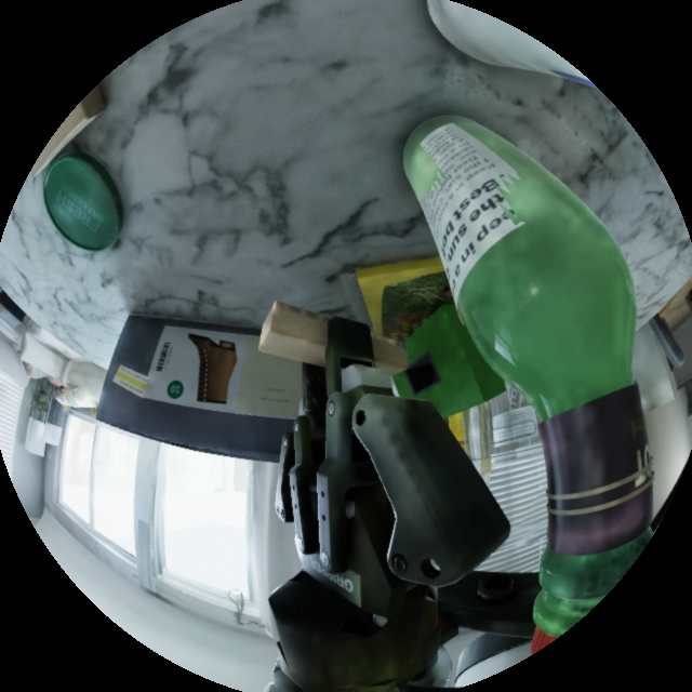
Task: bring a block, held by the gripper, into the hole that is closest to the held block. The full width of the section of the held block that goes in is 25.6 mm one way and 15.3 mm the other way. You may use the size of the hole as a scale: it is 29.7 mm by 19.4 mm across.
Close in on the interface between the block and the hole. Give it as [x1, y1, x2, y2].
[140, 190, 480, 530]
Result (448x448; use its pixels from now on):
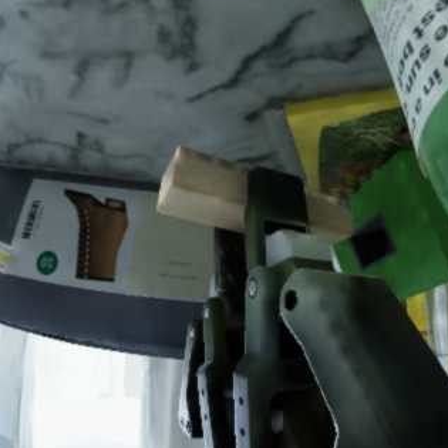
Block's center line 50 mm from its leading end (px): [229, 200]
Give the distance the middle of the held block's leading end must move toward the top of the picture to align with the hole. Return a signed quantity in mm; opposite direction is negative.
-12
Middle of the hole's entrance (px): [370, 243]
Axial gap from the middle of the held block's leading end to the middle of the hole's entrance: 35 mm
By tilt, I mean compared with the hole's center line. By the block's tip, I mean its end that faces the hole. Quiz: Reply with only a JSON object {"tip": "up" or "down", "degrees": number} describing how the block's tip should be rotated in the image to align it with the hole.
{"tip": "up", "degrees": 20}
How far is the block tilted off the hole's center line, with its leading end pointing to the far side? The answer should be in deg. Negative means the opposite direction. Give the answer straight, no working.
8
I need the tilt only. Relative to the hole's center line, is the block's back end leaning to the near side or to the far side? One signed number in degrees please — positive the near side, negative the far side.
8
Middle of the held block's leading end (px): [334, 227]
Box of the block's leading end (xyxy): [316, 201, 354, 250]
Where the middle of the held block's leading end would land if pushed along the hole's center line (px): [389, 215]
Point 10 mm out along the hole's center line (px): [356, 247]
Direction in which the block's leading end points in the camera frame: [0.87, 0.23, 0.44]
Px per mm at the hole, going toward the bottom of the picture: 1.8
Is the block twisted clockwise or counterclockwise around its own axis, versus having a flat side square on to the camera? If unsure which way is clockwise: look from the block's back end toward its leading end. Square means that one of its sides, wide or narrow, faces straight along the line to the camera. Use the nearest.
Counterclockwise
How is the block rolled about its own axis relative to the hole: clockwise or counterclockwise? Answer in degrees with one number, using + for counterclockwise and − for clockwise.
-6
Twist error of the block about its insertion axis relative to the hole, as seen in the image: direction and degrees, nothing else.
clockwise 6°
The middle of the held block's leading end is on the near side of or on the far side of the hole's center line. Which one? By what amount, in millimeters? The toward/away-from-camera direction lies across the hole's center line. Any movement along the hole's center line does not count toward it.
Near side, 20 mm
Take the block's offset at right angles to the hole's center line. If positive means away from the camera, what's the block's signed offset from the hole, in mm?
-20 mm
